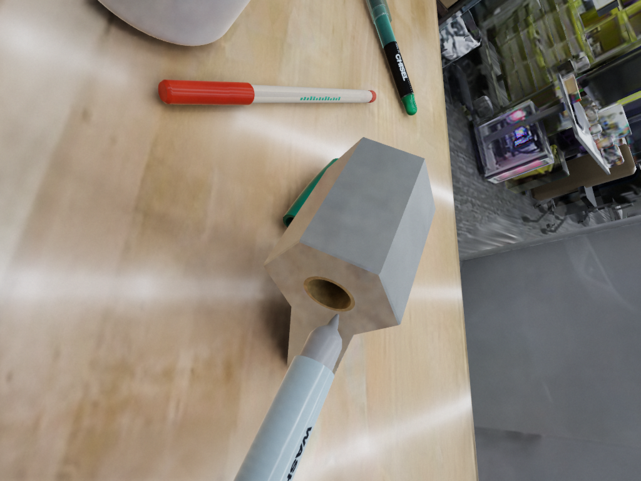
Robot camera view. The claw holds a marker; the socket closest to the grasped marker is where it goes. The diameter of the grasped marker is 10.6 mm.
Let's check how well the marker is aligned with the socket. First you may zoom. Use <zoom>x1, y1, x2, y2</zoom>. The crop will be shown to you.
<zoom>220, 211, 490, 481</zoom>
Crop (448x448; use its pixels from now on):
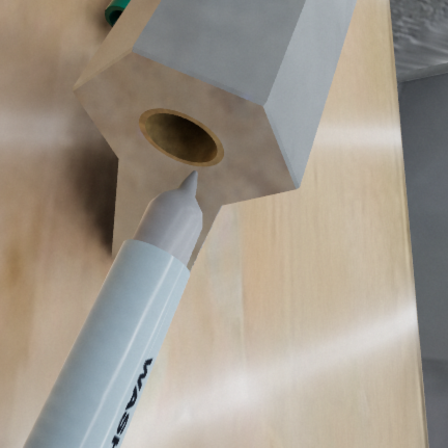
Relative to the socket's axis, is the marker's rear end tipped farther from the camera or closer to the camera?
Farther
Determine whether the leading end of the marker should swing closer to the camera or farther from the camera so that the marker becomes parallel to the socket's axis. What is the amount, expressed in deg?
Farther, 2°
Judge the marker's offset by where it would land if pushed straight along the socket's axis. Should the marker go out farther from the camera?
No
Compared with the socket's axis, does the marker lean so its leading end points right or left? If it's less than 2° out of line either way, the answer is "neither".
neither
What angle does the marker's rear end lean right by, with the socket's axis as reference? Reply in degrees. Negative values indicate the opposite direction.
0
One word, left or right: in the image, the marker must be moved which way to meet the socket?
left
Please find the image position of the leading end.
(195, 172)
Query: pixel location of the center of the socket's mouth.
(180, 138)
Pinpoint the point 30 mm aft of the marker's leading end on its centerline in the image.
(105, 369)
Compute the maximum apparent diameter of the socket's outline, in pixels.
78 px
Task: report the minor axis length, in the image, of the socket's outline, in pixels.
38 px
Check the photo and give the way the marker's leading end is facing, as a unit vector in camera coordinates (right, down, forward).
[0.41, -0.71, 0.57]
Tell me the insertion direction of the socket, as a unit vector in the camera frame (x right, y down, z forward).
[0.40, -0.70, 0.60]
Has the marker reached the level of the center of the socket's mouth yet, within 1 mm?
No
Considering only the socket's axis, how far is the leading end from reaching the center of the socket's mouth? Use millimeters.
3.0 mm
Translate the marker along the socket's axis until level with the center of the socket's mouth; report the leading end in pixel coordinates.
(202, 156)
